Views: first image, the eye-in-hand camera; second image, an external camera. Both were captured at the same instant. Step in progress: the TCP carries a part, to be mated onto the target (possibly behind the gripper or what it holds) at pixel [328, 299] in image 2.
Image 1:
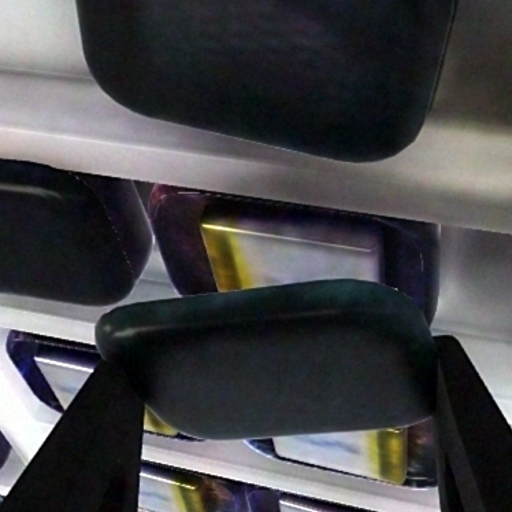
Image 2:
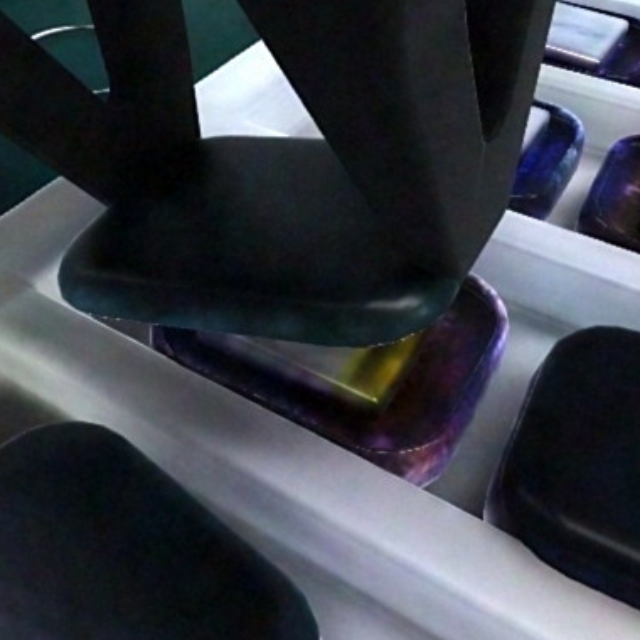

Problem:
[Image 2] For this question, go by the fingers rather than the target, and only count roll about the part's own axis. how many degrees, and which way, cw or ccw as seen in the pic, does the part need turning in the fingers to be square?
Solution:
15° cw
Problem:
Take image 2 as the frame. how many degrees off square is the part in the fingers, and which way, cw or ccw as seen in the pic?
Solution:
15° ccw
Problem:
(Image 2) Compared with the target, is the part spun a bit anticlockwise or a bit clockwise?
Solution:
anticlockwise
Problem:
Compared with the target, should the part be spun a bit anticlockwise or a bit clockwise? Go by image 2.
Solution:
clockwise
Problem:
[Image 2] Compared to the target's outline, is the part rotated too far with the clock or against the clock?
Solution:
against
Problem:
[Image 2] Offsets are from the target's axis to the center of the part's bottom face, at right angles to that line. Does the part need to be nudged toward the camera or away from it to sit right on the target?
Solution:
Away from it
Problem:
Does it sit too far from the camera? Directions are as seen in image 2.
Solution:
No.
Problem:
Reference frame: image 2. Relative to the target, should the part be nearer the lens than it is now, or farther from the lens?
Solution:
Farther
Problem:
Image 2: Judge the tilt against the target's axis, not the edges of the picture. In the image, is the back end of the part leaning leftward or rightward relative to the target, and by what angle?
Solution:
Leftward, 8°
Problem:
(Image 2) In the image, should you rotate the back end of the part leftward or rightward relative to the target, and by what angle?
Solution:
Rightward, 8°
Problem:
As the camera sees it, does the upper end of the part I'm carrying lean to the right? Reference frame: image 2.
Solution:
No
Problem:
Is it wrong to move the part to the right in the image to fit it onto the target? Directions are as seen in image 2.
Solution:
No
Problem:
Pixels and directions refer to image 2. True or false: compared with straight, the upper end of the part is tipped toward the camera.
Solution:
False
